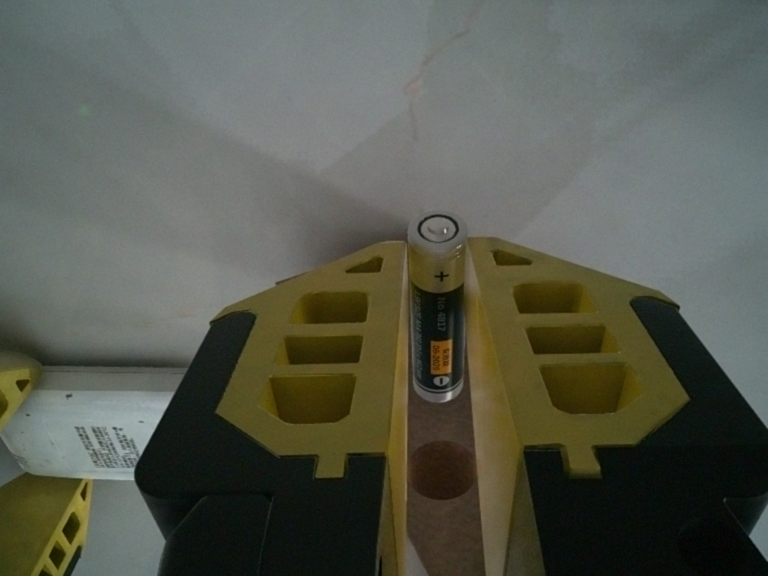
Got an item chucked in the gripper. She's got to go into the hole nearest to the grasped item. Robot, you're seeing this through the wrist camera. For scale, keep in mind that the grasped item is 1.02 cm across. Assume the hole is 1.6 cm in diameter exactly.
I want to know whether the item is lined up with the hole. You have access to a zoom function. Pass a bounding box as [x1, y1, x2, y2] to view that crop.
[260, 216, 620, 576]
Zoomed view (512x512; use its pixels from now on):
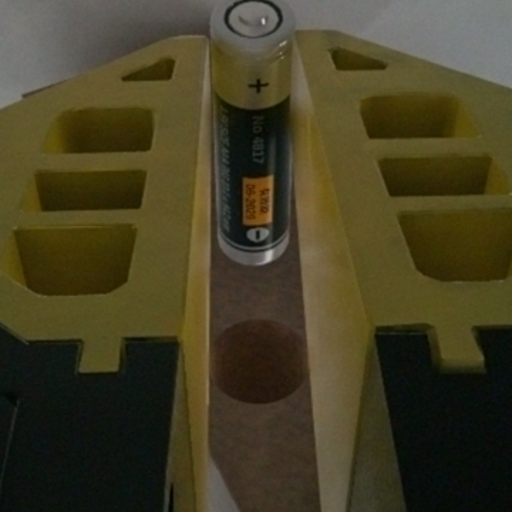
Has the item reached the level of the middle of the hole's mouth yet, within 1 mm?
no
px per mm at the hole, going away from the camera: 5.3
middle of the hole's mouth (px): [258, 360]
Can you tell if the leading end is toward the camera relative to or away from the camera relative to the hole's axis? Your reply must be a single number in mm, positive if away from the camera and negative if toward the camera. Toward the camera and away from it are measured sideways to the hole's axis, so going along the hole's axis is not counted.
3.2
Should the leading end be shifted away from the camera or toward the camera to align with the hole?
toward
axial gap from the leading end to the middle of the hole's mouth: 25.1 mm
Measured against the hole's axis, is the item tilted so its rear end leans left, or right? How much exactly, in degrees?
2 deg right
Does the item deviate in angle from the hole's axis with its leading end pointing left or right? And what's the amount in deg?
2 deg left
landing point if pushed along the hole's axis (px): [258, 343]
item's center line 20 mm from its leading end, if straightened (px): [248, 139]
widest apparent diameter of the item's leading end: 70 px
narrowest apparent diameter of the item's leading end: 57 px
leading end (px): [253, 239]
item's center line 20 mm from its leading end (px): [253, 148]
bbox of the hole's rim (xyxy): [207, 319, 309, 404]
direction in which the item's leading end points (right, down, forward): [0.05, 0.68, 0.73]
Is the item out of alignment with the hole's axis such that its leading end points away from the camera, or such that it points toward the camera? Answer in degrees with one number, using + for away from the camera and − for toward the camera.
5
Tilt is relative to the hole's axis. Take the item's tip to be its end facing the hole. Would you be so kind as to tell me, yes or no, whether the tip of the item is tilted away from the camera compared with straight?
Yes
